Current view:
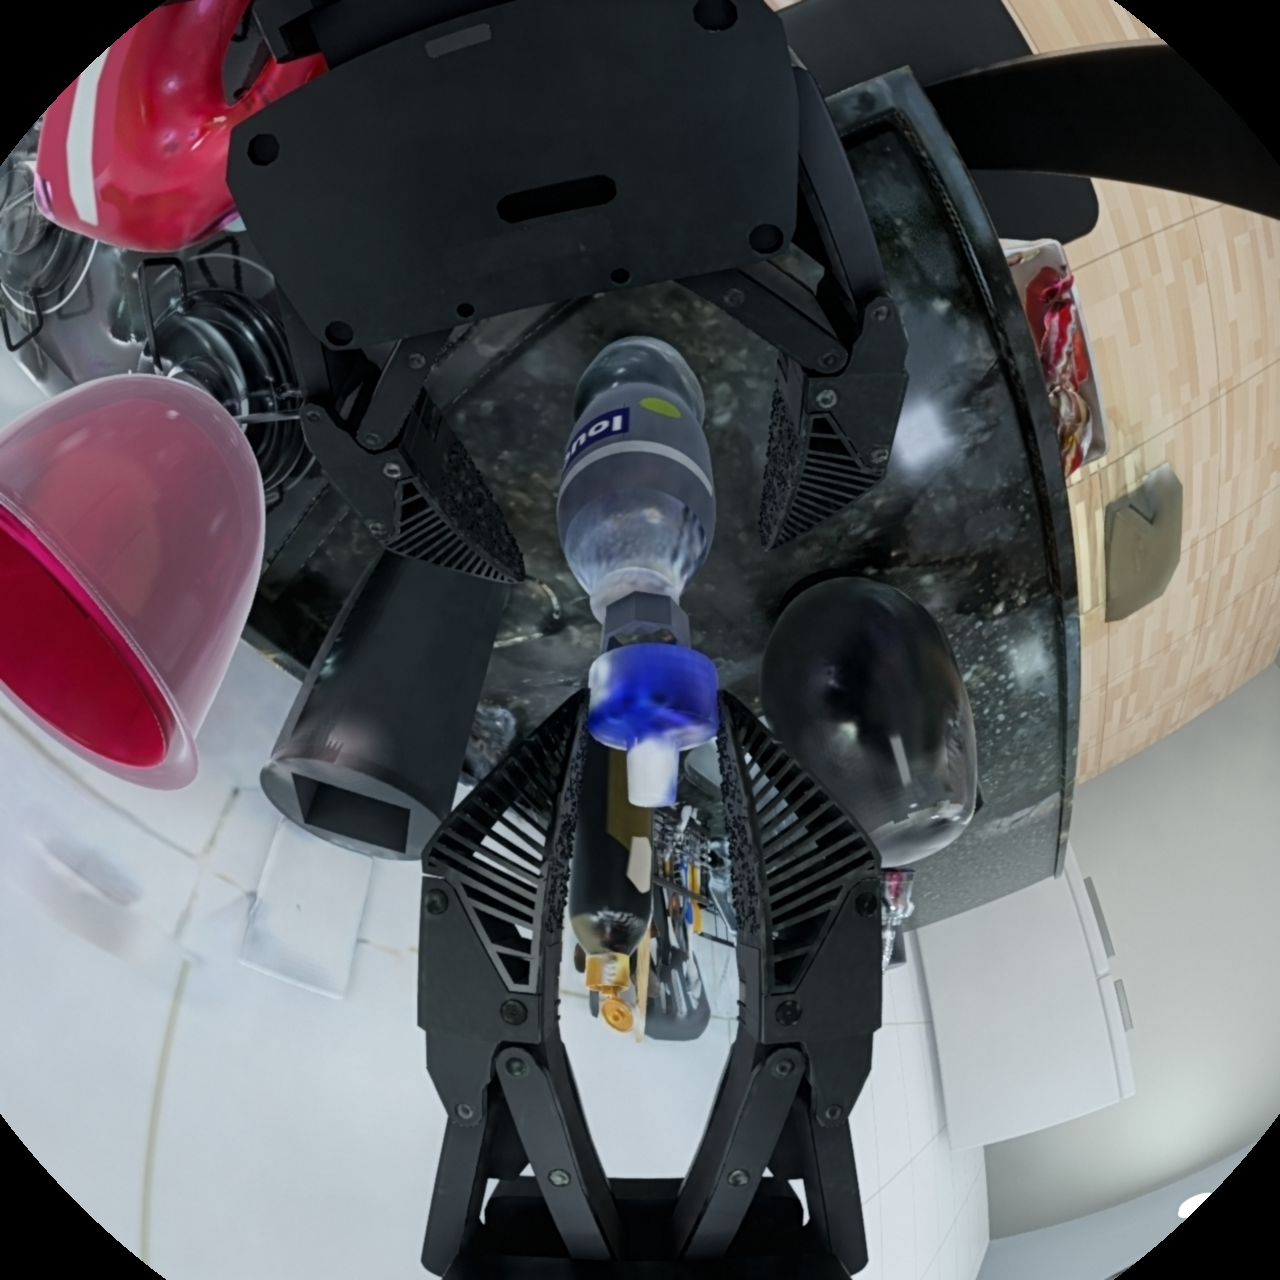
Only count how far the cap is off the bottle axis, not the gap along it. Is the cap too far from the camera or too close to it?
Too close to the camera, by 8.3 mm.

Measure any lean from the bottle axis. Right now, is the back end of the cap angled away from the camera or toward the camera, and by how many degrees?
Away from the camera, 16 degrees

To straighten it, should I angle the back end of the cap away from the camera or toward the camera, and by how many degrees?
Toward the camera, 16 degrees

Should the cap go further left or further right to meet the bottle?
left
